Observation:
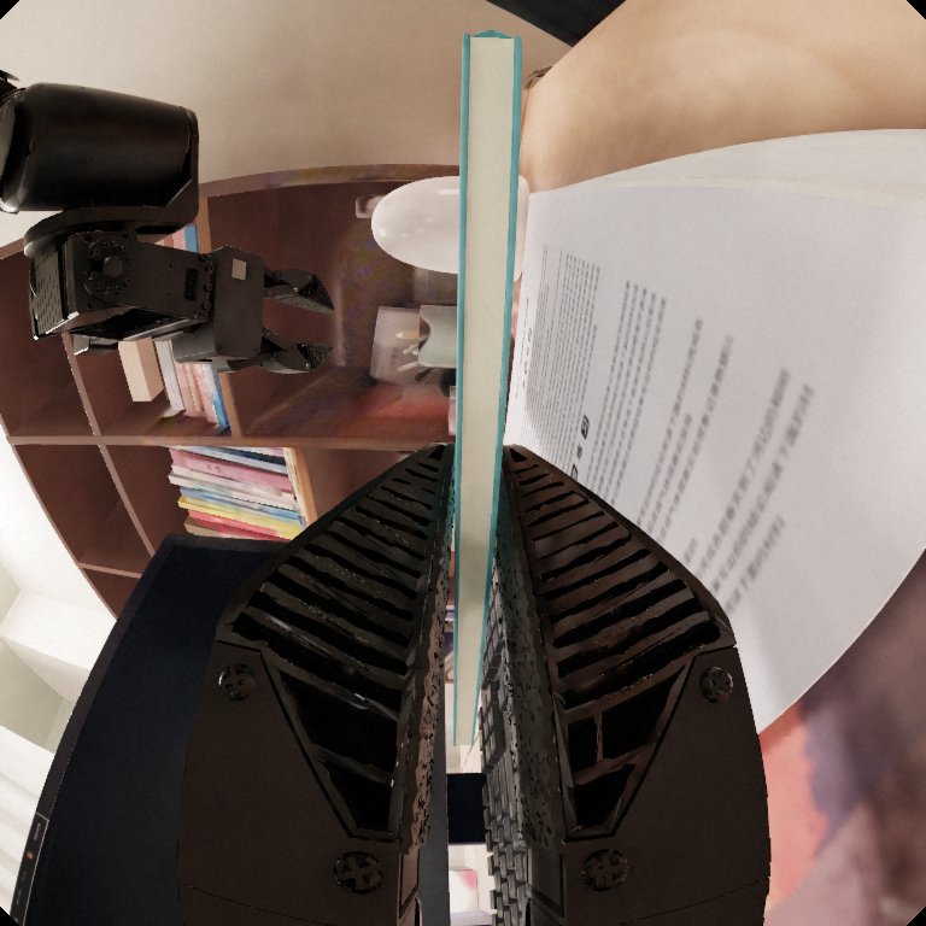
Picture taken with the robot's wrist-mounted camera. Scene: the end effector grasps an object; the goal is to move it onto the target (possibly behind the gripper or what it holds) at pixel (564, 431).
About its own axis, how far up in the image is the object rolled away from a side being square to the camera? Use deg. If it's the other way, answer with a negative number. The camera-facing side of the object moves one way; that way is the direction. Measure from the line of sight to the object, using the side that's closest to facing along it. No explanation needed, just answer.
-20
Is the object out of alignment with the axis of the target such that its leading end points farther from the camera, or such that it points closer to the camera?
Closer
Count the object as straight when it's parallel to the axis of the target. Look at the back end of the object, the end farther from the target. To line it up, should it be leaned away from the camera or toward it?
Toward it
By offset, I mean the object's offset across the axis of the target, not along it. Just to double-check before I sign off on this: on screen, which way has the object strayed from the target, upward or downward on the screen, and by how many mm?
Upward, 27.9 mm
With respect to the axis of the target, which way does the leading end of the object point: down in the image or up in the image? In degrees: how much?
Up, 1°
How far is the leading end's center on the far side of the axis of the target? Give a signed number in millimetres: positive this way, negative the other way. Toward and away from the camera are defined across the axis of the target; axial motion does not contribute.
-25.9
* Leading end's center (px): (477, 359)
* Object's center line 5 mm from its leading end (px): (464, 359)
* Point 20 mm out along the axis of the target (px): (521, 429)
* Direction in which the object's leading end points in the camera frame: [1.00, 0.02, 0.00]
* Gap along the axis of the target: 43.0 mm
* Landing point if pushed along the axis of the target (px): (586, 366)
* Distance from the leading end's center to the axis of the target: 38.0 mm
